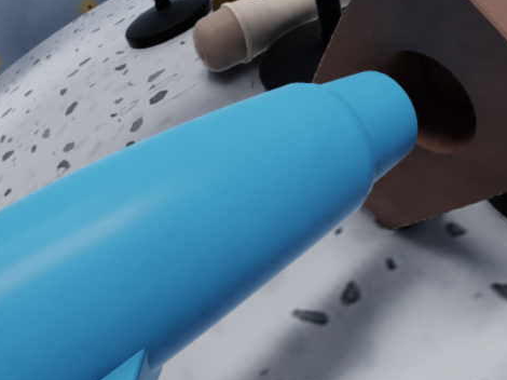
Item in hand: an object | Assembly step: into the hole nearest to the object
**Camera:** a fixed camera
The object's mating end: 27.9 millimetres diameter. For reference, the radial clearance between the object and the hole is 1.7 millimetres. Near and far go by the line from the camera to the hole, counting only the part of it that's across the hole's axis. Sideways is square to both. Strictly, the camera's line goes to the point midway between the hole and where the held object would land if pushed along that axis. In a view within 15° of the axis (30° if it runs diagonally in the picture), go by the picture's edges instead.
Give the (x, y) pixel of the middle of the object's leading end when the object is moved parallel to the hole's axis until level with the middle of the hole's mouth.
(407, 92)
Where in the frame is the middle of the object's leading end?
(381, 115)
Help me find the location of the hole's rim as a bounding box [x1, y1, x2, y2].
[375, 50, 476, 153]
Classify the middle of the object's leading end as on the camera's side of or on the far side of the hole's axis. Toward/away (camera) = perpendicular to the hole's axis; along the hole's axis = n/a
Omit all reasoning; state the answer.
Far side
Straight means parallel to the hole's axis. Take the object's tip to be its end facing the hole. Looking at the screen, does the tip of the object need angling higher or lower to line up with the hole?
Higher
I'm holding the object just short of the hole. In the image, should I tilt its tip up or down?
Up
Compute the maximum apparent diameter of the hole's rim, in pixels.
122 px
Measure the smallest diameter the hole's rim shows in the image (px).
77 px
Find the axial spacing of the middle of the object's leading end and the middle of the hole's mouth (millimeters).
10.4 mm
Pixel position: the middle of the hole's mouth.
(422, 105)
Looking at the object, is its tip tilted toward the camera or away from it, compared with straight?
away
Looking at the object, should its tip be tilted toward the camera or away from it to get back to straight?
toward
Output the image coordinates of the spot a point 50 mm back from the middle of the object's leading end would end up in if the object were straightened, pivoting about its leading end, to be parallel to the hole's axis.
(219, 263)
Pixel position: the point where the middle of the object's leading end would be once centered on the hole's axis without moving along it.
(397, 128)
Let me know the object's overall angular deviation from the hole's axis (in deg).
16°
